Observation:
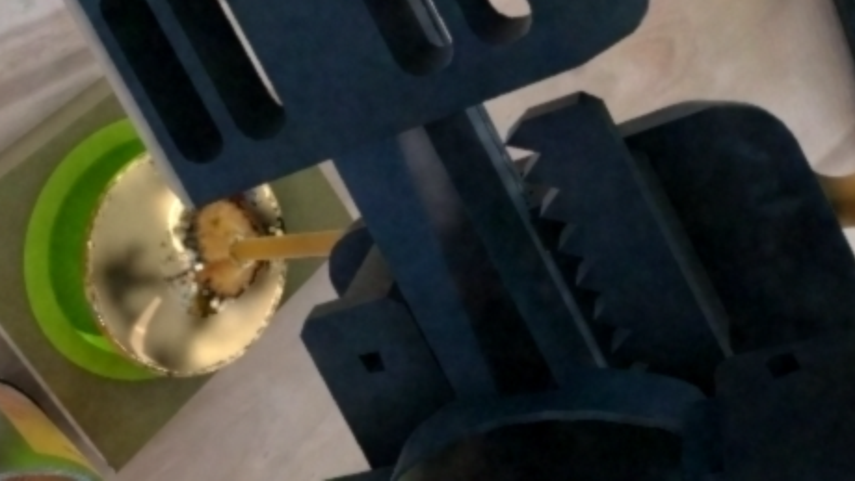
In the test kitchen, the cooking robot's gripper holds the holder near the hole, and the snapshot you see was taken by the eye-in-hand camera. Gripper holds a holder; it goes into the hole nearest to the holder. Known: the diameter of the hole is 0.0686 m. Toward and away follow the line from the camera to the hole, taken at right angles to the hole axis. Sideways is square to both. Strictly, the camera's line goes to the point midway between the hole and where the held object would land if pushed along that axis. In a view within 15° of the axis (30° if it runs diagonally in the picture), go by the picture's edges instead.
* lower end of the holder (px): [188, 254]
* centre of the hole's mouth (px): [156, 243]
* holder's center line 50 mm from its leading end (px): [281, 246]
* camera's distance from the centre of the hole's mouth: 33.5 cm
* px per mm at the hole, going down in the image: 3.3
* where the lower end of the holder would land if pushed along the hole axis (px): [161, 243]
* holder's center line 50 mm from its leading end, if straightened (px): [263, 283]
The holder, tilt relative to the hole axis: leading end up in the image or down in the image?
down
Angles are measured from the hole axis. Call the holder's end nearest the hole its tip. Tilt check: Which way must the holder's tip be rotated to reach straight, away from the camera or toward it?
The tip must be rotated 2° away from the camera.
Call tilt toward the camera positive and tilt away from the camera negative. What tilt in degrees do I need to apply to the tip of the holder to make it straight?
-2°
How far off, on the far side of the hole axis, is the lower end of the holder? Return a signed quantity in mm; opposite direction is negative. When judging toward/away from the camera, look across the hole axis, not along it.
+1.5
